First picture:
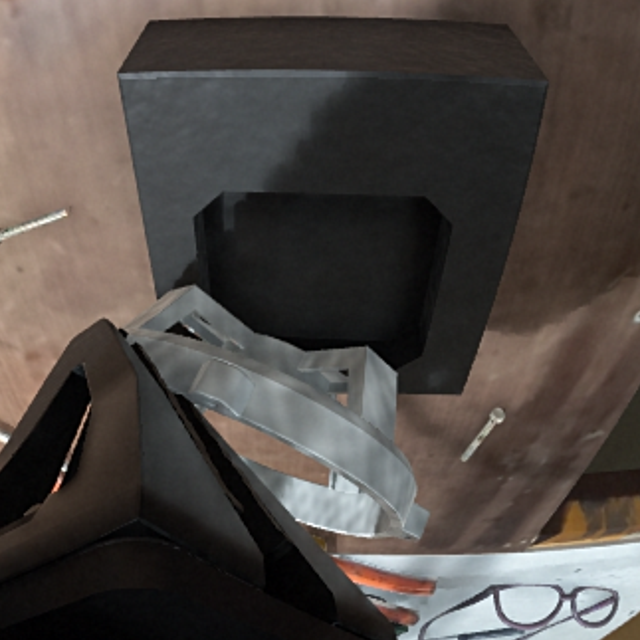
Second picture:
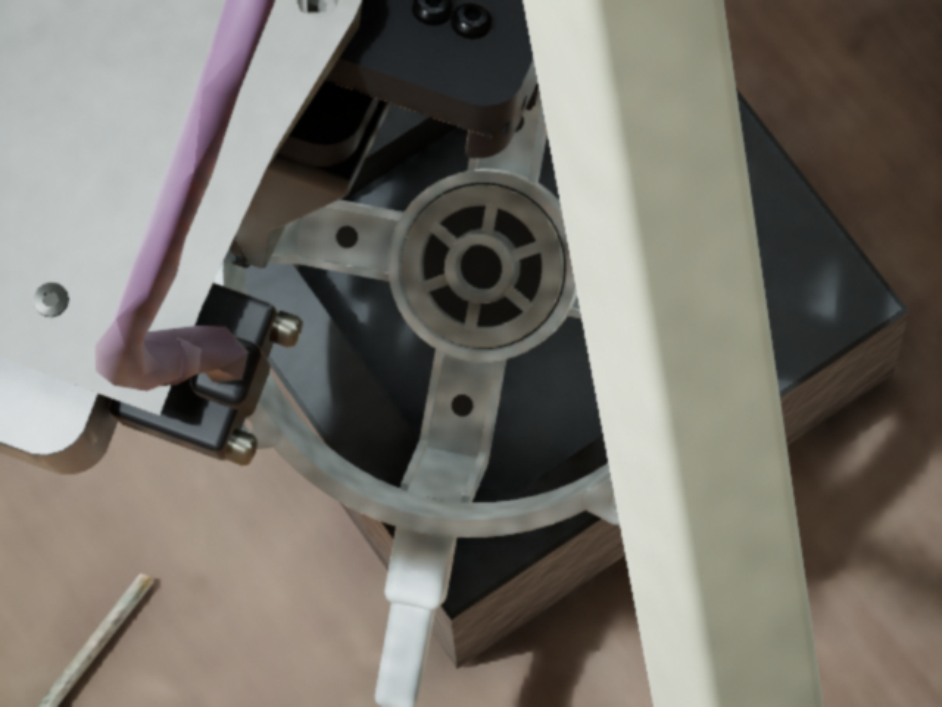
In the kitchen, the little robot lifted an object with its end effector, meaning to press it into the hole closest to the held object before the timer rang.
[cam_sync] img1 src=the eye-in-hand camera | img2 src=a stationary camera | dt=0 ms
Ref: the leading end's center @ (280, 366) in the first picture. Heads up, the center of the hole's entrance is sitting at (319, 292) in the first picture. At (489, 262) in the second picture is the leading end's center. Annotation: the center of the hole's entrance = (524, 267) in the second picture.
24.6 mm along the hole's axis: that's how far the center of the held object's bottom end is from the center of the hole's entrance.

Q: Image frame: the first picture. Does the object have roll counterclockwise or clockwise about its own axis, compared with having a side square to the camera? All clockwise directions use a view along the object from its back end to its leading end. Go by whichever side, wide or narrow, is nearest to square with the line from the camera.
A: counterclockwise

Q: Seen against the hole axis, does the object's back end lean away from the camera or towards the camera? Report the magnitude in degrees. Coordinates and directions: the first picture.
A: away, 16°

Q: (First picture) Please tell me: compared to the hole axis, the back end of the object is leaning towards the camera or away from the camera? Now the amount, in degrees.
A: away, 16°

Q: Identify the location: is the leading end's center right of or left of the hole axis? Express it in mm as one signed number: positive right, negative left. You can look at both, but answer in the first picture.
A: -9.3

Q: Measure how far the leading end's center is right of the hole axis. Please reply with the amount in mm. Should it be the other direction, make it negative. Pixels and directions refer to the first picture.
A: -9.3

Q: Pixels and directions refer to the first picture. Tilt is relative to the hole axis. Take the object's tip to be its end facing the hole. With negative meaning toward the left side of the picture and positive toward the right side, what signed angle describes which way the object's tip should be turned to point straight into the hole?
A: -19°

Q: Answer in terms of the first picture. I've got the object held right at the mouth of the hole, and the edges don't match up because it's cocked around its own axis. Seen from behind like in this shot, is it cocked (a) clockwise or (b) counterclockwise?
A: a

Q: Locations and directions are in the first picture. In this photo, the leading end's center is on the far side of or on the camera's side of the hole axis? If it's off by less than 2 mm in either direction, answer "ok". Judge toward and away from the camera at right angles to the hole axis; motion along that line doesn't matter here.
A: far side

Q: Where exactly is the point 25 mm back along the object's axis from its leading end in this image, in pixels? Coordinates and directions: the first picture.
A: (239, 451)

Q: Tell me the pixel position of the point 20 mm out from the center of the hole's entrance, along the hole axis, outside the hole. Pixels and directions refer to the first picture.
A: (318, 346)

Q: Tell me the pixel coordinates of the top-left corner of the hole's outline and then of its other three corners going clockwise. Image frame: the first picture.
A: (189, 190), (458, 198), (417, 372), (208, 362)

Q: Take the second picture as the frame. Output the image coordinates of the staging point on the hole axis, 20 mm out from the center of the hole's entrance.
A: (523, 228)

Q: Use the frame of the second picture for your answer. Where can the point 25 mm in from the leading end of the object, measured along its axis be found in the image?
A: (467, 273)

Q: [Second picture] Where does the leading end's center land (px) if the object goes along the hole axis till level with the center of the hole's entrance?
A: (492, 309)

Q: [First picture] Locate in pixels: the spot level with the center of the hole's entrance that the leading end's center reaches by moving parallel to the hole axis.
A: (286, 299)
